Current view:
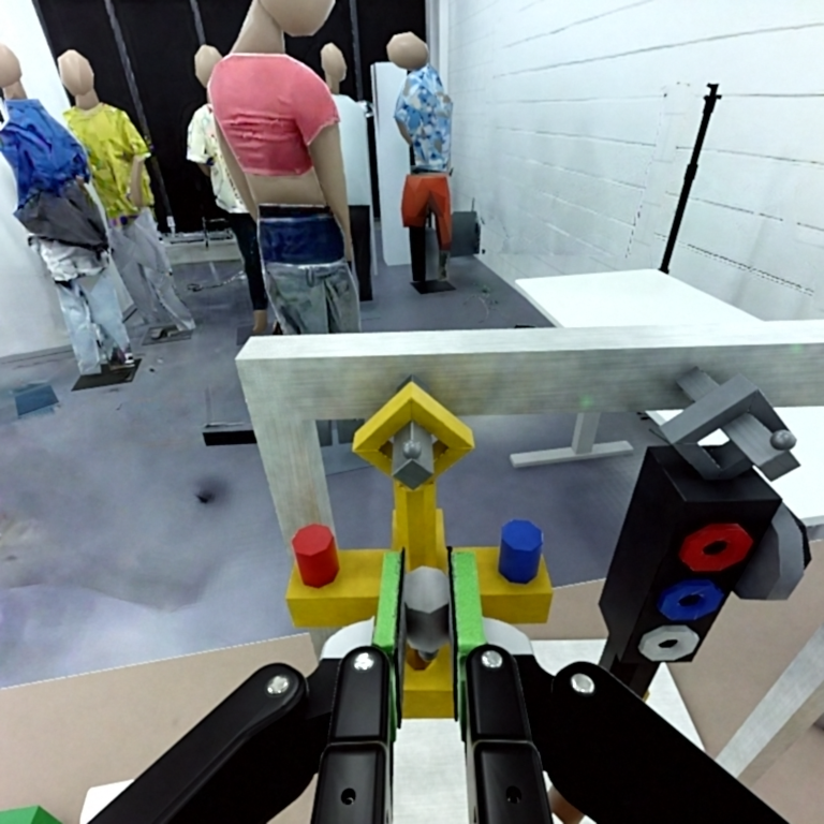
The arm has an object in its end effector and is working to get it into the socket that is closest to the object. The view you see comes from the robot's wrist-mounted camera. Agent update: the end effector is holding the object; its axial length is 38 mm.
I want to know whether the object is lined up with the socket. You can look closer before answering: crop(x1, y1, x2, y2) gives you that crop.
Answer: crop(360, 590, 490, 720)
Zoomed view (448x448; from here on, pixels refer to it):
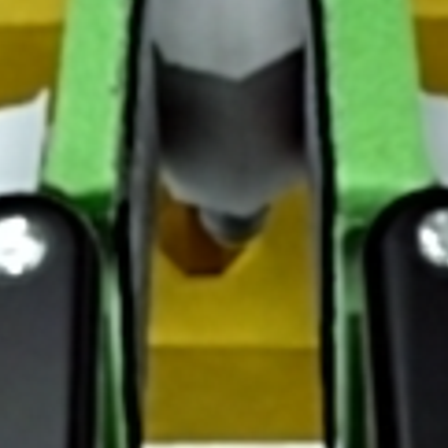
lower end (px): (235, 232)
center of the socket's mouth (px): (202, 224)
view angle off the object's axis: 29.6°
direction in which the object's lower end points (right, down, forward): [0.04, 0.84, 0.53]
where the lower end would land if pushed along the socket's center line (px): (236, 249)

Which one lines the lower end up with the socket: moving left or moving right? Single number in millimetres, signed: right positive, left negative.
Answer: -3

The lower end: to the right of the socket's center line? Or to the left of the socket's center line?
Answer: right

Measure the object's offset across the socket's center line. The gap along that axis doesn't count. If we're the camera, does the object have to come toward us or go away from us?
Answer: away from us

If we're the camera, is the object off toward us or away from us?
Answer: toward us
